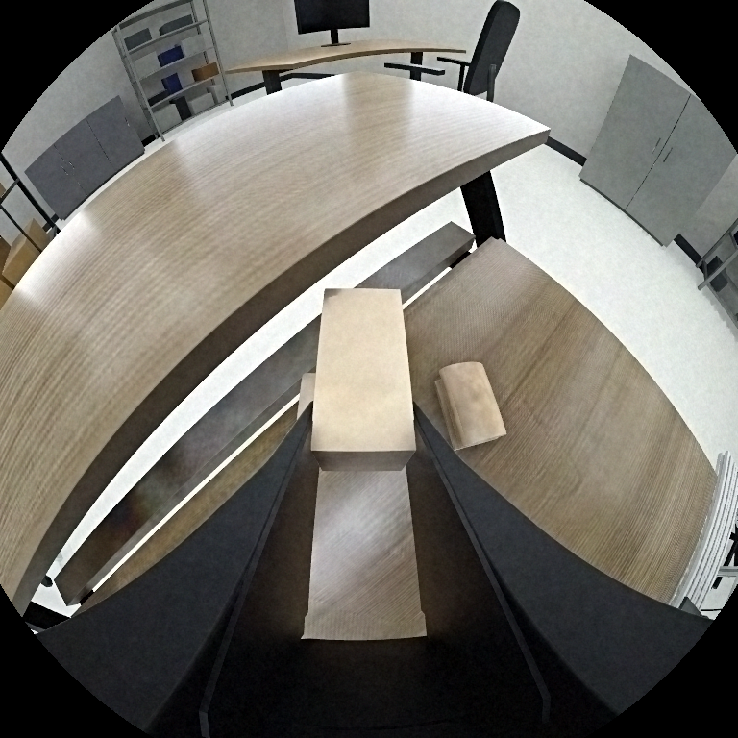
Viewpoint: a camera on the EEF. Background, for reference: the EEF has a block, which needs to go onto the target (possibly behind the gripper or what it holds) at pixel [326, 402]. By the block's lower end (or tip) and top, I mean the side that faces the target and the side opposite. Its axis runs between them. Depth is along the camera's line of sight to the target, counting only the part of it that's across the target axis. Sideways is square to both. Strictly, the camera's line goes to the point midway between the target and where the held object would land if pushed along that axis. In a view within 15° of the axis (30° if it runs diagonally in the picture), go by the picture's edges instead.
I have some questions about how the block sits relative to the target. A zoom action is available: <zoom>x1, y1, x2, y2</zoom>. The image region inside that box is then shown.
<zoom>210, 260, 470, 520</zoom>
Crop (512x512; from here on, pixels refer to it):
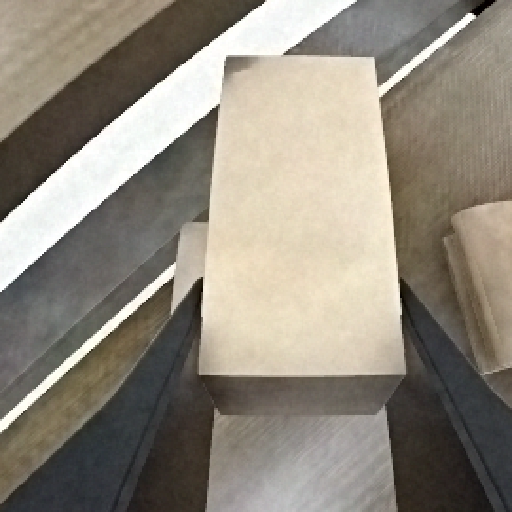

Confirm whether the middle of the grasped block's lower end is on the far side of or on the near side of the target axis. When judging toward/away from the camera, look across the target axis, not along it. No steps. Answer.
Near side

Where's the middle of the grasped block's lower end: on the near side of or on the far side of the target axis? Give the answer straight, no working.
Near side

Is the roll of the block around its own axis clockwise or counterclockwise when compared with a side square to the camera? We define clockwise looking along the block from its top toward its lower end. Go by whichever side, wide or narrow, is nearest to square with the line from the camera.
Counterclockwise

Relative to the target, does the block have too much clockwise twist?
No.

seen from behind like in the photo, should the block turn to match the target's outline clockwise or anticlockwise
clockwise

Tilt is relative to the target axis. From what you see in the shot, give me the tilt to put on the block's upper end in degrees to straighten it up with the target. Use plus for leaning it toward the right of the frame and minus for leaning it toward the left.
-6.2°

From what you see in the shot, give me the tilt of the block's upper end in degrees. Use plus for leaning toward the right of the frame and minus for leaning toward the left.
6.2°

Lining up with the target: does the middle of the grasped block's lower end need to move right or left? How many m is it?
Left, 0.015 m

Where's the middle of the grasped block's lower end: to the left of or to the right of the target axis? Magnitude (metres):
Right, 0.015 m

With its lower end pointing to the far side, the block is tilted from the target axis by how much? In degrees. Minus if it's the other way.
-7.0
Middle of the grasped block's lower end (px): (297, 266)
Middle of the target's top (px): (229, 280)
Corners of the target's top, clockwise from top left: (180, 219), (290, 223), (284, 345), (166, 338)
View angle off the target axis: 18.3 deg
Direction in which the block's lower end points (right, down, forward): [-0.04, 0.52, 0.86]
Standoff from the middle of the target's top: 0.022 m
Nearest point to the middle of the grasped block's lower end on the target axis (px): (212, 250)
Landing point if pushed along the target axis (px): (301, 293)
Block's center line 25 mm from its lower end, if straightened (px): (291, 221)
